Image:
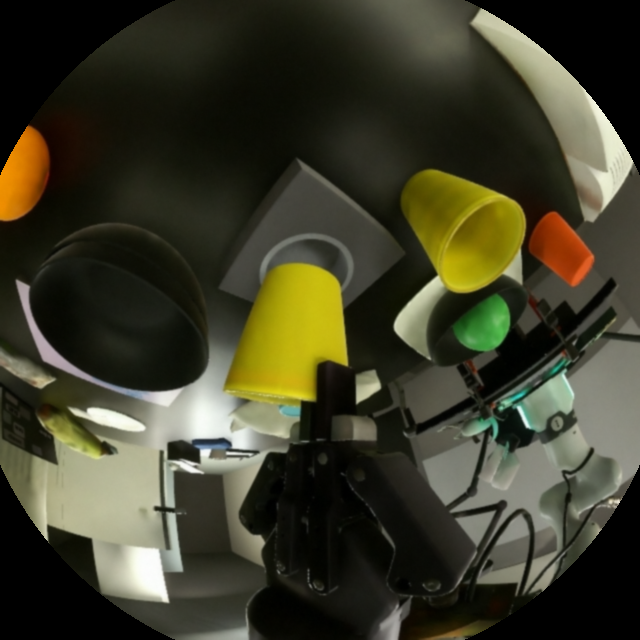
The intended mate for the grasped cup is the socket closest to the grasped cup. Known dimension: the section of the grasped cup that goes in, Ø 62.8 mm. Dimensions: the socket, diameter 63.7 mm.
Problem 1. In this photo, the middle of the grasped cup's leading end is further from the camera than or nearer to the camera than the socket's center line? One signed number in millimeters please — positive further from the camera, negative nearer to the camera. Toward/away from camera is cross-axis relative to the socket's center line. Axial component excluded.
-1.4
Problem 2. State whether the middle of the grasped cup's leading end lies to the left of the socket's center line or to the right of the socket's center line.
left
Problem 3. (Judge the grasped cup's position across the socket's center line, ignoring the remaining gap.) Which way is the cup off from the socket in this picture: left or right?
left
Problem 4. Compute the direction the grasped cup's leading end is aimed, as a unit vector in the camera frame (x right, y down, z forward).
[0.09, -0.91, 0.40]
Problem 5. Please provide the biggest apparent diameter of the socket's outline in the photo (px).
84 px
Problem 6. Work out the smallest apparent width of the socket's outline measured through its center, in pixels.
64 px
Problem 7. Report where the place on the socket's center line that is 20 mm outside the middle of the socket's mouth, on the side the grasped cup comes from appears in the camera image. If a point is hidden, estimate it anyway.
(311, 293)
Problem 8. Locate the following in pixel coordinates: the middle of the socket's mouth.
(307, 275)
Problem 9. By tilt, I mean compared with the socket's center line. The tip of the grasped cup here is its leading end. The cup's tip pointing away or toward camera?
toward
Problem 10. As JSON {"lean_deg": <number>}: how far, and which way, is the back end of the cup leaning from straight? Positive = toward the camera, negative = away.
{"lean_deg": -15}
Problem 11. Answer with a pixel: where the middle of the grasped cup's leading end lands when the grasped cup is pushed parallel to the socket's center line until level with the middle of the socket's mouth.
(300, 275)
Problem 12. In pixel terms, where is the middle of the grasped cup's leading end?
(302, 284)
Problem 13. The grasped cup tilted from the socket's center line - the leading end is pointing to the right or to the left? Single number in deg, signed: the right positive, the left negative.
17
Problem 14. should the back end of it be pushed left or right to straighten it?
right
